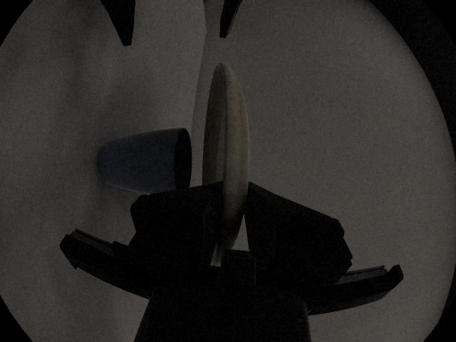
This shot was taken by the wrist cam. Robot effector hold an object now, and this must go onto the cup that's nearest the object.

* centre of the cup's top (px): (184, 163)
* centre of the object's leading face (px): (207, 164)
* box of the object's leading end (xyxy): [201, 62, 225, 267]
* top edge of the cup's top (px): (185, 128)
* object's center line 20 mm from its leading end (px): (226, 164)
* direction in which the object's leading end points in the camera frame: [-0.98, -0.04, -0.19]
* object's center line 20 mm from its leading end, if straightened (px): (227, 164)
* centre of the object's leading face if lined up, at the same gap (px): (209, 163)
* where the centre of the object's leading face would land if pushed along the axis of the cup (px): (181, 163)
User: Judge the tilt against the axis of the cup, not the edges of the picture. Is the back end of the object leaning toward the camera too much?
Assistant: No
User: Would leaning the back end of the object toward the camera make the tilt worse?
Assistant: No
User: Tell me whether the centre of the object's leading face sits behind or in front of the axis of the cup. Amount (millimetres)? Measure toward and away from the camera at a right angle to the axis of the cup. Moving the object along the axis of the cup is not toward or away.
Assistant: Hard to tell from this view: somewhere between 20.0 mm in front and 2.0 mm in front. A closer look or another angle would help.
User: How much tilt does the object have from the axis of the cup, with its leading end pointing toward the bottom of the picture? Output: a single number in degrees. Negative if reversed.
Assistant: -1
